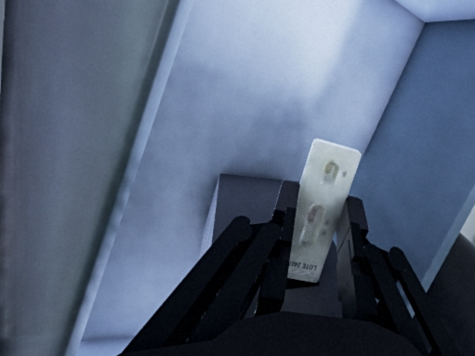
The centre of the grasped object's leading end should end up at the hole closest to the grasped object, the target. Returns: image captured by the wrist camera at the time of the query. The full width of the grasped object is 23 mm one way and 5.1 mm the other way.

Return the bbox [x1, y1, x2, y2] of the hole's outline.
[266, 271, 320, 291]

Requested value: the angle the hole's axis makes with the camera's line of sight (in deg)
44°

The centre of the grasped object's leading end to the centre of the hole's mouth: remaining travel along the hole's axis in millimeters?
2.8 mm

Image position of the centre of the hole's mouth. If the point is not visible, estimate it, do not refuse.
(293, 280)

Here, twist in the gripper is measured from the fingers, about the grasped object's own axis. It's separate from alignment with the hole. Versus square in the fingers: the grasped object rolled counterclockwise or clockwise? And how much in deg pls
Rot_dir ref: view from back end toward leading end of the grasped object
0°

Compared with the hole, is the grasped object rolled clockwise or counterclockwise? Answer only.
clockwise

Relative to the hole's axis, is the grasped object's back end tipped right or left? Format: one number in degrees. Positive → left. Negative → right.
2

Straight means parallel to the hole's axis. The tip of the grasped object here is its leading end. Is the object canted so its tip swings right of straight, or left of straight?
Right

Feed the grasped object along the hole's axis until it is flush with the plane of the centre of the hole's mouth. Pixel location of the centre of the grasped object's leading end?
(293, 280)

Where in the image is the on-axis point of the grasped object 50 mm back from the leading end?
(326, 181)

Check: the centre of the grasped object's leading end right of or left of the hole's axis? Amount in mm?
left, 0.4 mm

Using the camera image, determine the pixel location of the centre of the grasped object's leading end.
(294, 275)

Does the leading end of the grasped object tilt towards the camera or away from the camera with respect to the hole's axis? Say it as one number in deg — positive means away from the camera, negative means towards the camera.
-4
